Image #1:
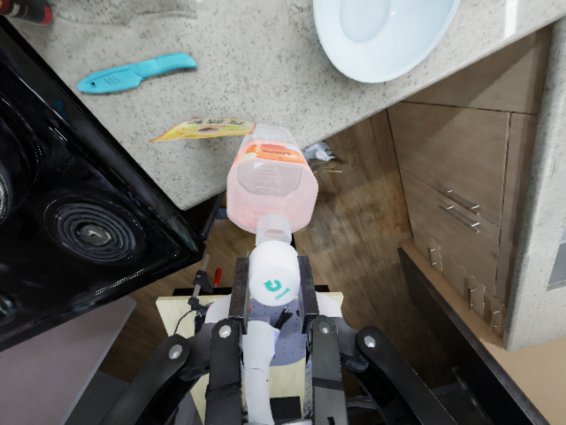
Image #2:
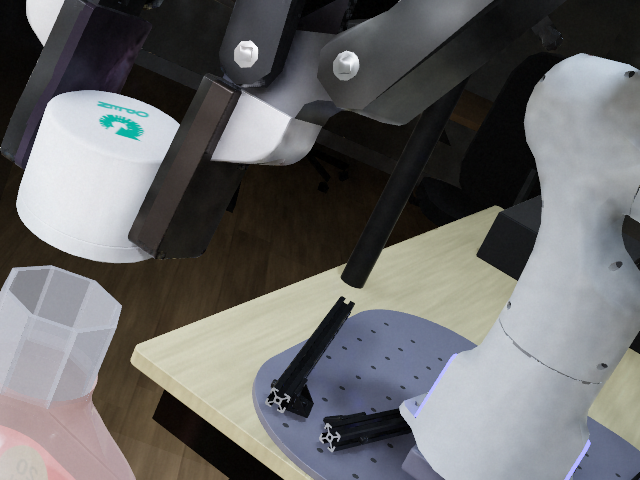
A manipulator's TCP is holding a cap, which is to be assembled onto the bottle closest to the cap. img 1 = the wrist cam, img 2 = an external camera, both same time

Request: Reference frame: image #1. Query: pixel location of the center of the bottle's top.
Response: (273, 242)
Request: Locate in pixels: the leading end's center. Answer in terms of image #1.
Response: (274, 261)
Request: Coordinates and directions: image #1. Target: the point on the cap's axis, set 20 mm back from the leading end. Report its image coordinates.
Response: (274, 282)
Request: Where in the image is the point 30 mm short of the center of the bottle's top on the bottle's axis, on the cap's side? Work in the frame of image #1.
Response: (274, 272)
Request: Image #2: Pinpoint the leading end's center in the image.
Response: (95, 218)
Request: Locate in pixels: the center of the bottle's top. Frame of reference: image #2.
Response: (63, 297)
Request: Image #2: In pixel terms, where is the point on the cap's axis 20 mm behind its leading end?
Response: (117, 137)
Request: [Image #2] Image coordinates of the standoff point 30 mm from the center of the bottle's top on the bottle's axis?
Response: (109, 178)
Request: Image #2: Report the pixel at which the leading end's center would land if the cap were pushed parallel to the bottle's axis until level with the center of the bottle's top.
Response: (64, 298)
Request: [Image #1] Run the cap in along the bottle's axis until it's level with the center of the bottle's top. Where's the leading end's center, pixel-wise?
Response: (273, 242)
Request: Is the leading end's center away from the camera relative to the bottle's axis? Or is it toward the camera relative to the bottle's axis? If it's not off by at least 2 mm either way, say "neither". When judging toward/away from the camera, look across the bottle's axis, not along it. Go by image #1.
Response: neither
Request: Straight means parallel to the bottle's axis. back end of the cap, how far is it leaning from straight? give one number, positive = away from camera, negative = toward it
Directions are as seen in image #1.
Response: -9°
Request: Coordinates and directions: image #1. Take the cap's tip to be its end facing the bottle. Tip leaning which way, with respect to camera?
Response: Away from the camera.
